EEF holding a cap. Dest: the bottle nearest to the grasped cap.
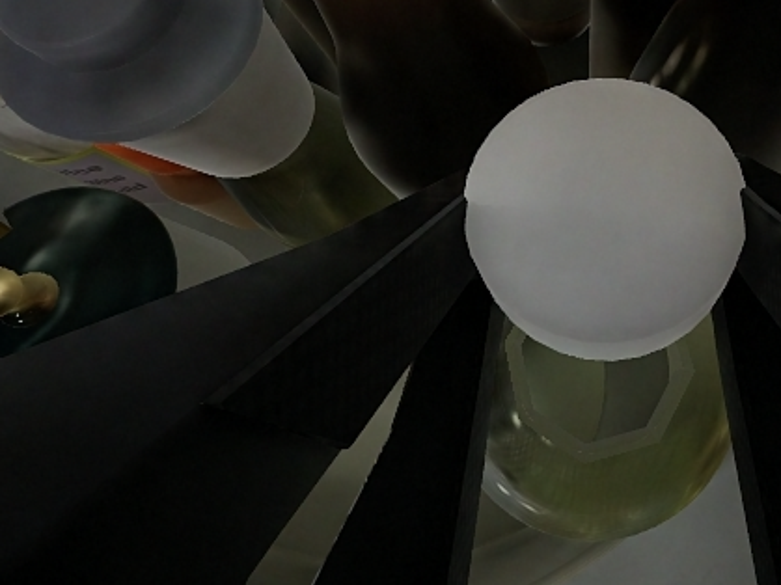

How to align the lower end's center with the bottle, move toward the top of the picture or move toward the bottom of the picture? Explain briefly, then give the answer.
Lower end at [605, 231], bottle at [598, 356]
Gap along the axis ≈ 13.0 mm
Pushed straight on, it lands at [602, 251]
Its miss has a component of 104.8 px toward the top of the picture
Scale that way ≈ 7.33 px/mm
Offset = 104.8 / 7.33 = 14.3 mm
=> Down
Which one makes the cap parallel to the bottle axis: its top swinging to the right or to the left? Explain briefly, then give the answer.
Lower end at [605, 231]
10 mm back along its center line: [605, 195]
If it were straight, that would be at [608, 210]
The difference has a component of 3.3 px to the left
At about 9.14 px/mm, that's 3.3 / 9.14 = 0.4 mm
Its top leans asin(0.4 / 10) = 2° that way, so its lower end points to the right
=> Right
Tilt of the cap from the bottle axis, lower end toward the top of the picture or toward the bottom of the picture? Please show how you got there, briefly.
Lower end at [605, 231]
10 mm back along its center line: [605, 195]
If it were straight, that would be at [608, 210]
The difference has a component of 15.1 px toward the top of the picture
At about 8.85 px/mm, that's 15.1 / 8.85 = 1.7 mm
Its top leans asin(1.7 / 10) = 10° that way, so its lower end points toward the bottom of the picture
=> Down
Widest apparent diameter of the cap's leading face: 251 px
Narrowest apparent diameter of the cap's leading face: 236 px
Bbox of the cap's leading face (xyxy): [481, 126, 731, 361]
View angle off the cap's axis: 23°
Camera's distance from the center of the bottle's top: 8.6 cm
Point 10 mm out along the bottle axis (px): [600, 353]
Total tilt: 10°
